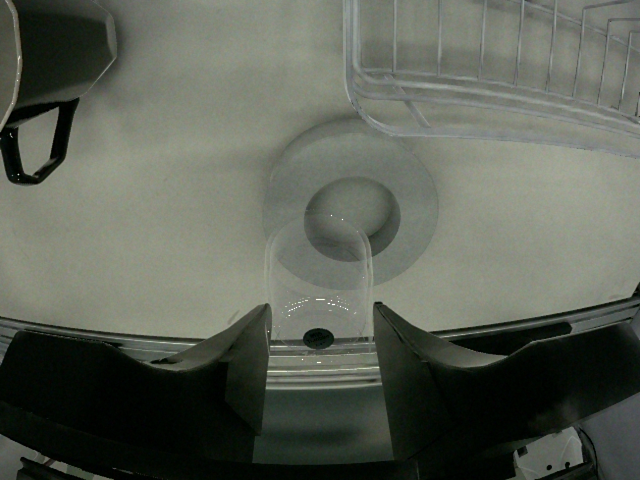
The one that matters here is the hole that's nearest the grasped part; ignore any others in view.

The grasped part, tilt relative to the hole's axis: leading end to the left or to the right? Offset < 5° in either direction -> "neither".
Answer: neither

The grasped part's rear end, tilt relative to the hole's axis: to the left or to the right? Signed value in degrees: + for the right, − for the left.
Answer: 0

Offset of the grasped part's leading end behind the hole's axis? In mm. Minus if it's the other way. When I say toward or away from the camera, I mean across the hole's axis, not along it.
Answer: 5.4

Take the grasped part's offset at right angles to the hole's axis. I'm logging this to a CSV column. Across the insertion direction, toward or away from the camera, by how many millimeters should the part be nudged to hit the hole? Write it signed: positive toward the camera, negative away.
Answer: 5.4

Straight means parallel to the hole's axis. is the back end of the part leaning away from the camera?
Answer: no

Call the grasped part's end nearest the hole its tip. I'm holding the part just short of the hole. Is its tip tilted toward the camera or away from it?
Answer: Away from the camera.
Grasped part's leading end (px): [318, 258]
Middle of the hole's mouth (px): [352, 222]
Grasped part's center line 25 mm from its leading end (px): [318, 283]
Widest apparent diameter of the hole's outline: 97 px
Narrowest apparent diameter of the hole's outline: 84 px
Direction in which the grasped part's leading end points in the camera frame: [-0.01, -0.48, 0.88]
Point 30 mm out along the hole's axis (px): [358, 247]
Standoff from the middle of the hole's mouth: 28.1 mm
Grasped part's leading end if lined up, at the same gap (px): [358, 245]
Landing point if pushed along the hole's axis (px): [317, 233]
